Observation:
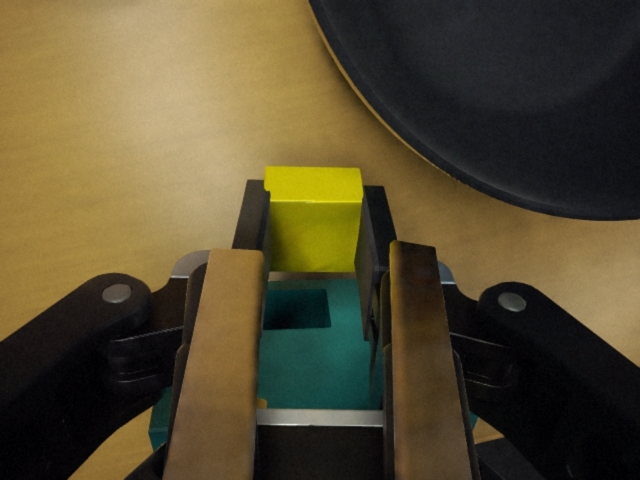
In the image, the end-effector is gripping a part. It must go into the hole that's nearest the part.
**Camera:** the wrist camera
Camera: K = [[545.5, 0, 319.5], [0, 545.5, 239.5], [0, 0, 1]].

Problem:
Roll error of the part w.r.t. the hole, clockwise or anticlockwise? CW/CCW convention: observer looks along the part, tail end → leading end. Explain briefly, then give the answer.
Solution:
Across its leading end, its midline runs from [265, 253] to [353, 254]
Matched to the hole, that would run from [265, 255] to [353, 253]
So it's rolled about 3° clockwise
Answer: clockwise

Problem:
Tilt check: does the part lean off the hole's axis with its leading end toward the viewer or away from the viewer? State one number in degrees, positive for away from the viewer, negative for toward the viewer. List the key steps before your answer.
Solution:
If it were straight, the part would be seen about 49° from end-on
It's seen about 45° from end-on
Its tail end leans 49 - 45 = 4° toward the viewer, so its leading end points away from the viewer
Answer: 4

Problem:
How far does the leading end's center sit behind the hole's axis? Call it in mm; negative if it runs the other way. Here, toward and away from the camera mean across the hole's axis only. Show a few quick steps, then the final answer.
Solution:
Leading end at [309, 254], hole at [285, 308]
Gap along the axis ≈ 26.7 mm
Pushed straight in, it lands at [307, 317]
Its miss has a component of 7.9 px toward the viewer
Scale that way ≈ 2.26 px/mm
Offset = 7.9 / 2.26 = 3.5 mm
Answer: -3.5

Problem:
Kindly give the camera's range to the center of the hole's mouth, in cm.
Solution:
18.0 cm

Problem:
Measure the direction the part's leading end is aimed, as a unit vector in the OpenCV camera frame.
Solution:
[-0.05, 0.72, 0.69]

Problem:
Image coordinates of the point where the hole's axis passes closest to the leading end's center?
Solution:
[286, 245]

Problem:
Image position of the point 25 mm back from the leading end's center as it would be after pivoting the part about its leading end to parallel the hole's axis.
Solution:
[312, 181]

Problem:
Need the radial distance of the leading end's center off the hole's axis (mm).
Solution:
7.8 mm
